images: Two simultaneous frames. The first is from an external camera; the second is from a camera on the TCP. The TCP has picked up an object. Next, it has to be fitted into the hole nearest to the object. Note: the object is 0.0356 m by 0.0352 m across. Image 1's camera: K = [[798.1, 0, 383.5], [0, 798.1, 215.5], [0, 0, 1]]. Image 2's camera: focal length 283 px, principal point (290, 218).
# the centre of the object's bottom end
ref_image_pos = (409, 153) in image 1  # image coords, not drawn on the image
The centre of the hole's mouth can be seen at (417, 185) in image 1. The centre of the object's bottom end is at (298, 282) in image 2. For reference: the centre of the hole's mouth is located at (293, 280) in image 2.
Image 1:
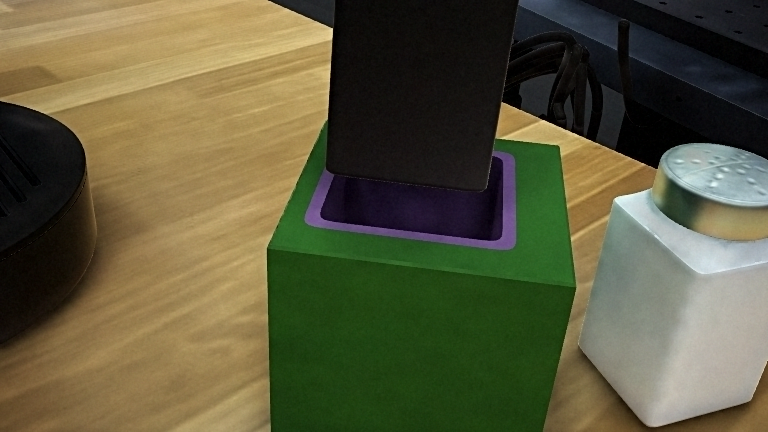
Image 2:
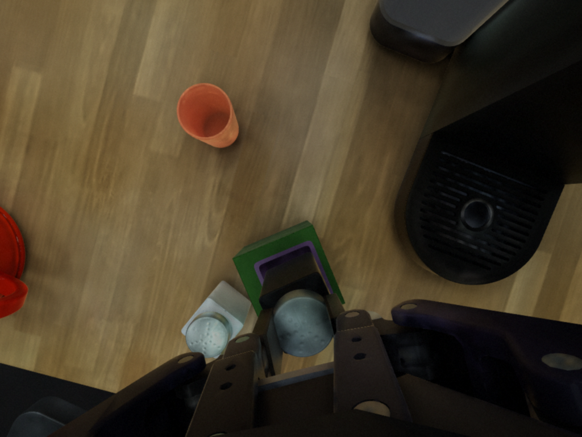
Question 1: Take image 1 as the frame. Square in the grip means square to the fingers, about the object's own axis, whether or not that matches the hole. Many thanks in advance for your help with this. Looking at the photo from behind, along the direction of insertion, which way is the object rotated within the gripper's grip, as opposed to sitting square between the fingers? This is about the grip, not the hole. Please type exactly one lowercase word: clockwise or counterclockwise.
counterclockwise
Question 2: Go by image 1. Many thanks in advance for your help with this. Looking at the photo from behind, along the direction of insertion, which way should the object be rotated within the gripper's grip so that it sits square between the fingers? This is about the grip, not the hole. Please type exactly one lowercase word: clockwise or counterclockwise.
clockwise
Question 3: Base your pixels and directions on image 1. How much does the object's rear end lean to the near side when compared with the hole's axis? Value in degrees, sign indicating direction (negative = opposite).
-3
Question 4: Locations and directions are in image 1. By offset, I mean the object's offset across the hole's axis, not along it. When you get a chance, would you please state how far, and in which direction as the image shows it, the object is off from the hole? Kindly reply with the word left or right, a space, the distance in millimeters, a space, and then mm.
left 3 mm
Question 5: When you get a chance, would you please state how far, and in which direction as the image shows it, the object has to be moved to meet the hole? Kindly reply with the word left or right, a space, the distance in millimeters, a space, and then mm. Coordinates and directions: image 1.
right 3 mm
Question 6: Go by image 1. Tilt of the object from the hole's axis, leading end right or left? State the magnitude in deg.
left, 1 degree
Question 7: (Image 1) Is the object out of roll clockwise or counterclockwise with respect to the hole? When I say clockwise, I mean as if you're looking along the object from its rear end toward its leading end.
counterclockwise
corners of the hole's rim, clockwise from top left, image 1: (348, 139), (503, 156), (502, 242), (316, 219)
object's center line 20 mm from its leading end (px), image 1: (419, 72)
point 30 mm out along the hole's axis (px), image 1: (429, 66)
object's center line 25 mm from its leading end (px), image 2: (299, 296)
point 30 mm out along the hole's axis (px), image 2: (295, 293)
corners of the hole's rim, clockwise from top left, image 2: (257, 265), (308, 244), (329, 294), (279, 315)
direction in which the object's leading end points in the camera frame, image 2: [-0.01, -0.10, 0.99]
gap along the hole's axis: 8 mm
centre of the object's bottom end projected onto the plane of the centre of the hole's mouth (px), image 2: (297, 279)
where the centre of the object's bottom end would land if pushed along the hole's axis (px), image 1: (407, 183)
